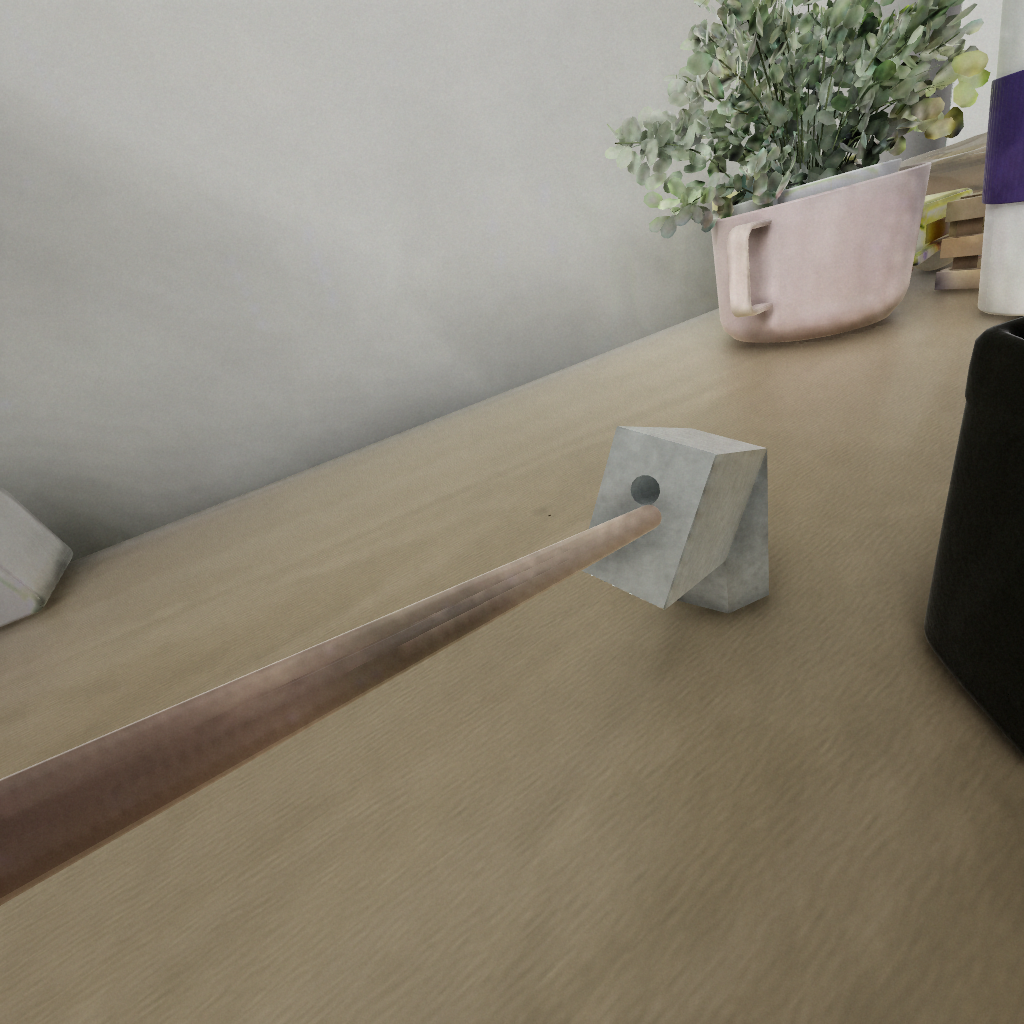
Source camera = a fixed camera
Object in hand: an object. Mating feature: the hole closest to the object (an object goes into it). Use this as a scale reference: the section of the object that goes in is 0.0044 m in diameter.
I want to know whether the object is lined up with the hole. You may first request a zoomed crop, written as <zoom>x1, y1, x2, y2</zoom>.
<zoom>570, 410, 770, 610</zoom>
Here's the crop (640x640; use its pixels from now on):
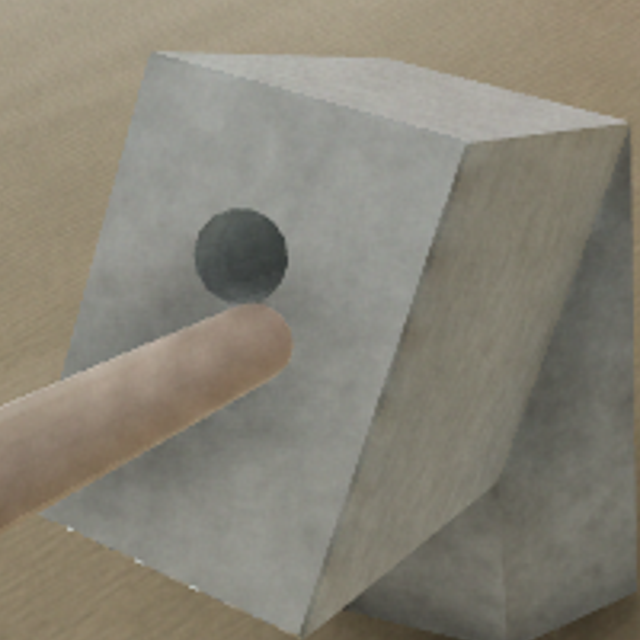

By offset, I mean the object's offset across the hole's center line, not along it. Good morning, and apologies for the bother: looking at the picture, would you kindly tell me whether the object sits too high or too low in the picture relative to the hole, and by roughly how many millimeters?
Too low, by 4.5 mm

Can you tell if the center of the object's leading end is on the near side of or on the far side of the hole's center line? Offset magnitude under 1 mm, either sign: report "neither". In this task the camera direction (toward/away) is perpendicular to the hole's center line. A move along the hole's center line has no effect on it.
Near side

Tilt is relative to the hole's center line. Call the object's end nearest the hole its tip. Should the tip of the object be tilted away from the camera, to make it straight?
Yes

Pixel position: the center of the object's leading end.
[261, 338]

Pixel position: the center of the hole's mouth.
[240, 256]

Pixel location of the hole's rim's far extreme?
[195, 270]

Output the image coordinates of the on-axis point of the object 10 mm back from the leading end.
[173, 382]

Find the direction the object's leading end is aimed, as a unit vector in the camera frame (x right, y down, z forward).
[0.61, -0.19, 0.77]

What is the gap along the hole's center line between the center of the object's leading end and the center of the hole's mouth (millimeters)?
8.4

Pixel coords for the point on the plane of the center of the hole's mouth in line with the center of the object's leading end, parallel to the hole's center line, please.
[317, 318]
